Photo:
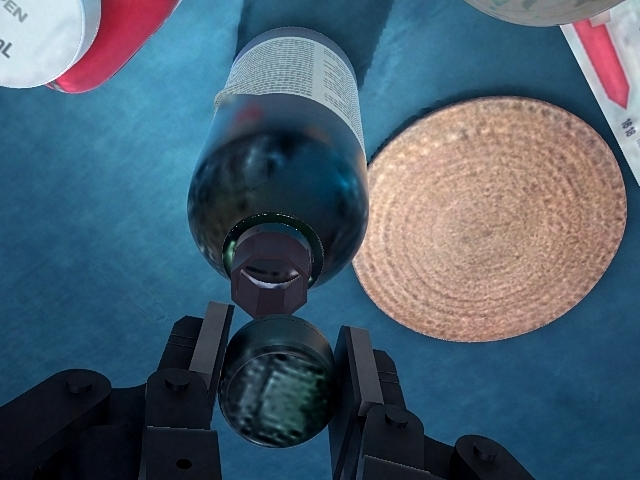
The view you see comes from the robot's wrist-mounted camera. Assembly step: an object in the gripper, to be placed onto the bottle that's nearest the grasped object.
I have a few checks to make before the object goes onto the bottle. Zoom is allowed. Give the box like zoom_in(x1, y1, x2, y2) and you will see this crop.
zoom_in(210, 210, 450, 450)
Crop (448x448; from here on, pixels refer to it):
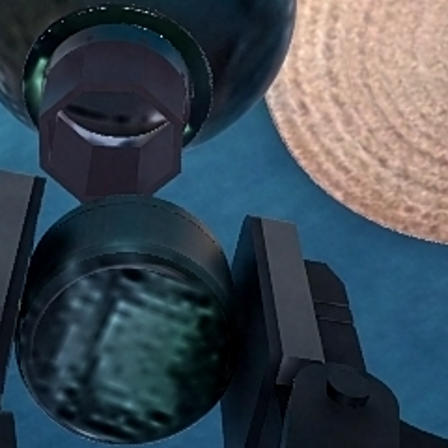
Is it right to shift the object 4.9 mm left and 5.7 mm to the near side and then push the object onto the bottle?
Not yet. Swing the object's rear end 13 deg to the far side, pivoting on its leading end. Then make that move, and guide it straight on.
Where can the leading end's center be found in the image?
(128,289)
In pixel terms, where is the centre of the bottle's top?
(111,145)
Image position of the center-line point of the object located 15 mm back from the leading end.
(126,339)
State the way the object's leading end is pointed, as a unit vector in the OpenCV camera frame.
[-0.04, -0.28, 0.96]
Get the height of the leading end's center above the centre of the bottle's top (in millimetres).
27.6 mm
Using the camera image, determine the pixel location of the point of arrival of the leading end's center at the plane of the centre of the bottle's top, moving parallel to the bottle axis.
(138,178)
